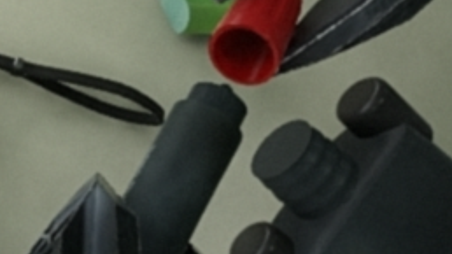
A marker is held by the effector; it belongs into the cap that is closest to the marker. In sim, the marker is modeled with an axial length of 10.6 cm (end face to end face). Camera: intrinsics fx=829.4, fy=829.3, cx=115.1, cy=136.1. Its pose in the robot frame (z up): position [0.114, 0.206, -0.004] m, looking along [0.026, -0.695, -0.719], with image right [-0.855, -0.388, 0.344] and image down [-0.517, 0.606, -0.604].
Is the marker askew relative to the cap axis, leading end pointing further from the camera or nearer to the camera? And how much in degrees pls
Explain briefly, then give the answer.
If it were straight, the marker would be seen about 40° from end-on
It's seen about 60° from end-on
Its back end leans 60 - 40 = 20° further from the camera, so its leading end points nearer to the camera
Final answer: 20° nearer
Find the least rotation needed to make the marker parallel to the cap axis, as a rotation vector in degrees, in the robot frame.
[20, 0, -1]
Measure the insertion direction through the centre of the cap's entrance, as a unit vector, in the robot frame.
[0.00, -1.00, 0.02]
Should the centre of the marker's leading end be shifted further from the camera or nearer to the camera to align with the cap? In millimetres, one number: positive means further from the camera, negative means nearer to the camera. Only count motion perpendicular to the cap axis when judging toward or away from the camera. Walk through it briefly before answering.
Leading end at (227, 85), cap at (243, 55)
Gap along the axis ≈ 12.8 mm
Pushed straight in, it lands at (242, 57)
Its miss has a component of 2.1 px further from the camera
Scale that way ≈ 3.05 px/mm
Offset = 2.1 / 3.05 = 0.7 mm
Final answer: -0.7
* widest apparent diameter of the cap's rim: 64 px
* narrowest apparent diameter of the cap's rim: 50 px
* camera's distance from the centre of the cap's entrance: 22.1 cm
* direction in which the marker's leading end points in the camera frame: [0.47, -0.79, 0.39]
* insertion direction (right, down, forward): [0.39, -0.62, 0.68]
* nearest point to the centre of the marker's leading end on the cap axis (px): (228, 83)
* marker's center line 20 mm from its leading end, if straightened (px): (202, 134)
